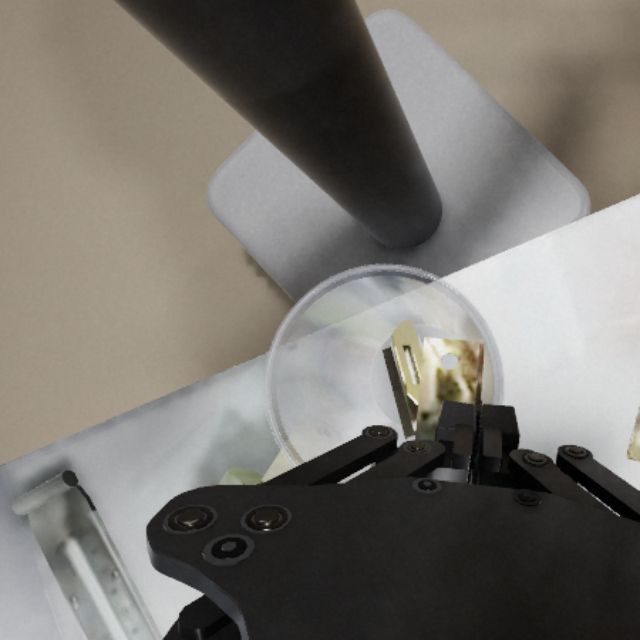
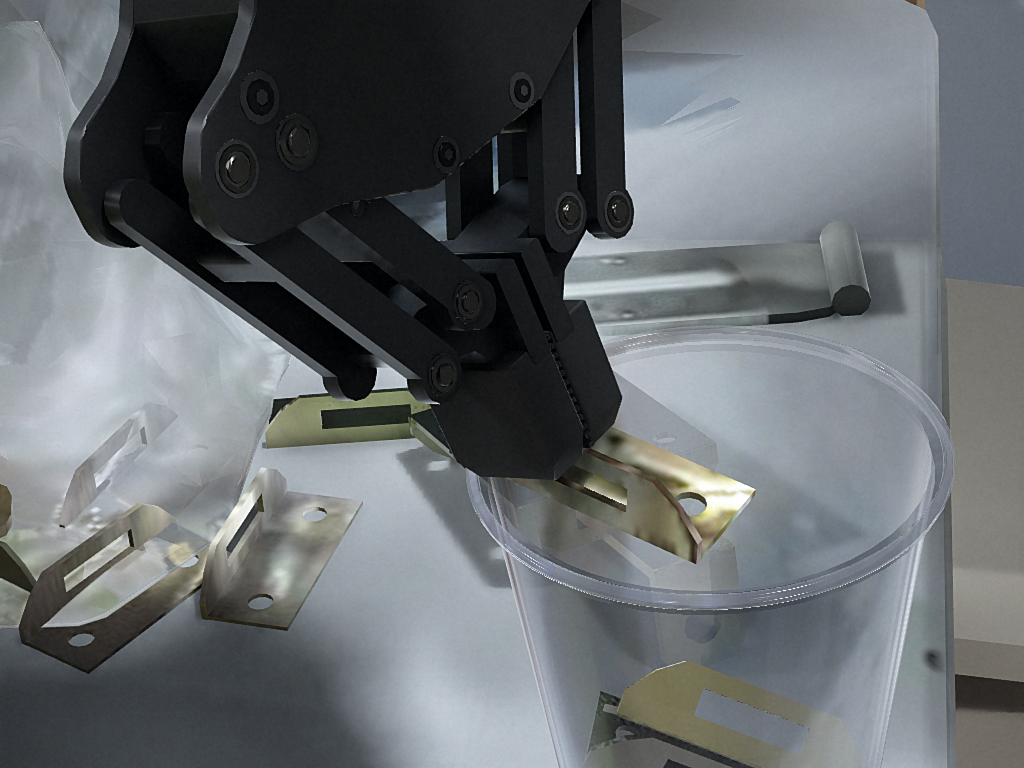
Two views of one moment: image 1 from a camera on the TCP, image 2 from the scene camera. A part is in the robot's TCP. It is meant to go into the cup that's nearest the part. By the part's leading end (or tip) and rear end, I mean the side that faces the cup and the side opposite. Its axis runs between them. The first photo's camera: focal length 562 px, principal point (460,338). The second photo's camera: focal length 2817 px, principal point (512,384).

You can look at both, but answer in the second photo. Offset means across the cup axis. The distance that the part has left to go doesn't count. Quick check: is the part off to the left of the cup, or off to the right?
It's off to the left.
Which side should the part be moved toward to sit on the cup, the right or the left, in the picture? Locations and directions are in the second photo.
right
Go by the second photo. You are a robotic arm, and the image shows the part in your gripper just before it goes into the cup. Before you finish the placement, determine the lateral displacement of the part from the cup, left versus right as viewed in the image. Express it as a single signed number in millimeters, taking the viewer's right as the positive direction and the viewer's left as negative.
-15.5 mm
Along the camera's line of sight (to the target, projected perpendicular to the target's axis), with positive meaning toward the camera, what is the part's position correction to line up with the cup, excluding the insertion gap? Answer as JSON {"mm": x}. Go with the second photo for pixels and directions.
{"mm": -14.6}
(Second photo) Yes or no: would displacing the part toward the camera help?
No
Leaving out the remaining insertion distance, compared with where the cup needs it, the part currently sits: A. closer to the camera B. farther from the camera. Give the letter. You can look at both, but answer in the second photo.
A
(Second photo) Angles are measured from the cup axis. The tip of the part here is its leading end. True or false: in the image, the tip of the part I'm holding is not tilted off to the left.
False
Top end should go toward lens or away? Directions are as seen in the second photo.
away
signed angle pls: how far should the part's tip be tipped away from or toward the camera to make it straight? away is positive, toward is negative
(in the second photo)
-8°
